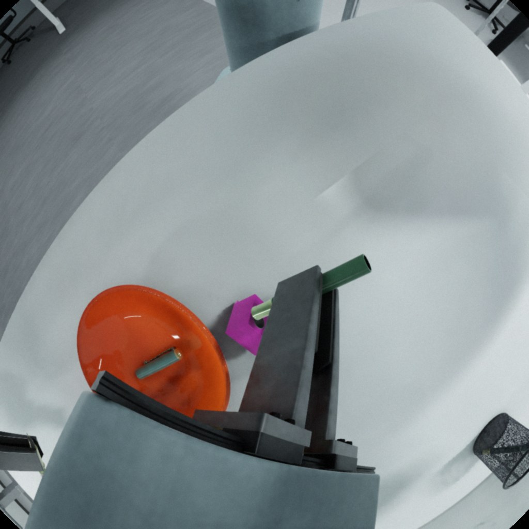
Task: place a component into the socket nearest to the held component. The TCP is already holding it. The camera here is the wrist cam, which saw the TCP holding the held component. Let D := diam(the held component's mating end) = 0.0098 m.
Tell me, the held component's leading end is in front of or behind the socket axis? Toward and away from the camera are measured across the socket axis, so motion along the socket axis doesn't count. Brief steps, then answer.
Leading end at x=255, y=313, socket at x=259, y=320
Gap along the axis ≈ 5.4 mm
Pushed straight in, it lands at x=249, y=316
Its miss has a component of 6.8 px toward the viewer
Scale that way ≈ 0.8 px/mm
Offset = 6.8 / 0.8 = 8.5 mm
So: in front

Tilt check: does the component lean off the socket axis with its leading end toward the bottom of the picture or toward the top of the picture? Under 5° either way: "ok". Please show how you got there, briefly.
Leading end at x=255, y=313
50 mm back along its center line: x=316, y=286
If it were straight, that would be at x=317, y=285
The difference has a component of 0.8 px toward the bottom of the picture
At about 1.66 px/mm, that's 0.8 / 1.66 = 0.5 mm
Its tail end leans asin(0.5 / 50) = 1° that way, so its leading end points toward the top of the picture
So: ok

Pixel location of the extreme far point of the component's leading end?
x=259, y=312

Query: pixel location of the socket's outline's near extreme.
x=254, y=322

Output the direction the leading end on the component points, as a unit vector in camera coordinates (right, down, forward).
[-0.75, 0.42, 0.51]
